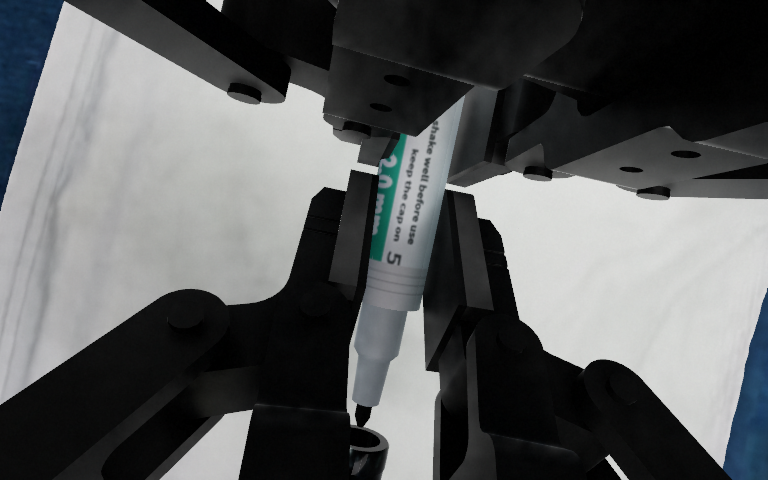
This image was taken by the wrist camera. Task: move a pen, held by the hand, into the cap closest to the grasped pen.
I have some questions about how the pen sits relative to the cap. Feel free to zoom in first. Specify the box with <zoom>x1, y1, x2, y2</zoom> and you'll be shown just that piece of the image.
<zoom>280, 310, 450, 480</zoom>
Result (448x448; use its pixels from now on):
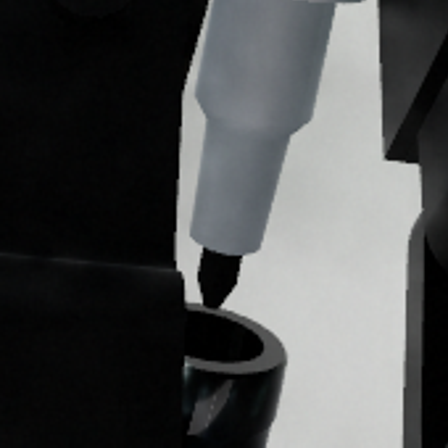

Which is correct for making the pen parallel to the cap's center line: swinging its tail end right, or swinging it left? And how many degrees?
0°

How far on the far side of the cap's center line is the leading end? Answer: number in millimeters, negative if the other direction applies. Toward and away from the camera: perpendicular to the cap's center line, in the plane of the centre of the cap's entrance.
-2

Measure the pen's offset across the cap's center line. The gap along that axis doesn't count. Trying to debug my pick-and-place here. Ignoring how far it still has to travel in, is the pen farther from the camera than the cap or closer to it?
Closer

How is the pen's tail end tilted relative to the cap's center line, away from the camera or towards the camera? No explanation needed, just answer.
towards

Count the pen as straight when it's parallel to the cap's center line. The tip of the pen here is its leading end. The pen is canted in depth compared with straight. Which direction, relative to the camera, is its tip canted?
Away from the camera

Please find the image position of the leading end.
(211, 306)

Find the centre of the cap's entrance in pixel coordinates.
(204, 335)

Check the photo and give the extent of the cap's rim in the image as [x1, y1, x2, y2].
[143, 309, 263, 362]

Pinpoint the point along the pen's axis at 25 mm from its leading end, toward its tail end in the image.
(264, 47)

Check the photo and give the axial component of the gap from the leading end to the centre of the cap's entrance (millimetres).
3 mm

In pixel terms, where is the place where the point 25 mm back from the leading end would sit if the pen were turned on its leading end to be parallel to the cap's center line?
(266, 42)

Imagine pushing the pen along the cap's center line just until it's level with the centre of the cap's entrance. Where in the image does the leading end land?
(203, 341)
